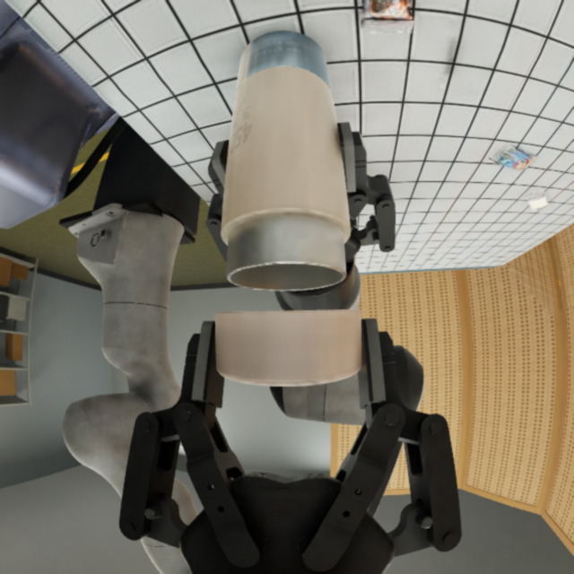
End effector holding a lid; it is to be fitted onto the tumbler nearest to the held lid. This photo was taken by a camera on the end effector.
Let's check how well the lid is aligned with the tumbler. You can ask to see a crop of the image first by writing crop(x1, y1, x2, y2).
crop(150, 240, 420, 510)
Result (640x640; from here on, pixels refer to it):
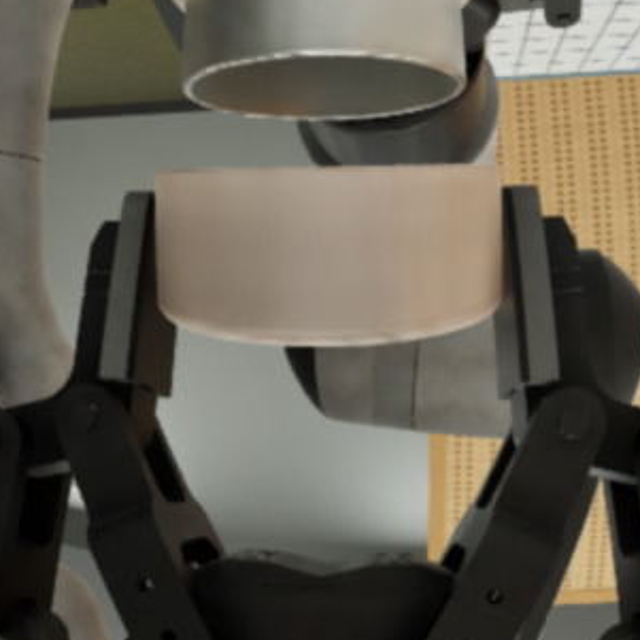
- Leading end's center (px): (327, 168)
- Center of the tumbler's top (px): (324, 94)
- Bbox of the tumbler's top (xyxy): [182, 54, 467, 120]
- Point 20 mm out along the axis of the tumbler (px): (325, 194)
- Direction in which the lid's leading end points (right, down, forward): [-0.02, -1.00, 0.09]

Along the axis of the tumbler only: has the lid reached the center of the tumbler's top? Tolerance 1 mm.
No
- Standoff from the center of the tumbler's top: 15.6 mm
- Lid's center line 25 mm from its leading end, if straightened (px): (329, 303)

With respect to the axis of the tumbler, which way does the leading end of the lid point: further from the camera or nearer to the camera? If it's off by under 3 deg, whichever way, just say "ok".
Nearer

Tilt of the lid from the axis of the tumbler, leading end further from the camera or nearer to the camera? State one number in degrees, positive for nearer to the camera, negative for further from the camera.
6

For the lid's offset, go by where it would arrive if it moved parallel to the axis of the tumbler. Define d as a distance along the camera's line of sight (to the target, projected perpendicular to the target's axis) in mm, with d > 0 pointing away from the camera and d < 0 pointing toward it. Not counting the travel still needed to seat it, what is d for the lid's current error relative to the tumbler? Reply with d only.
-5.9

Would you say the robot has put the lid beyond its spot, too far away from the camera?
No

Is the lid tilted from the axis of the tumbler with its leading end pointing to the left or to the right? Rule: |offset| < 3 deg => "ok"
ok

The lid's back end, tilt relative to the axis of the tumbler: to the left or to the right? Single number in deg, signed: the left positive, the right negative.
0
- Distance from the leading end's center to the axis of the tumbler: 5.9 mm
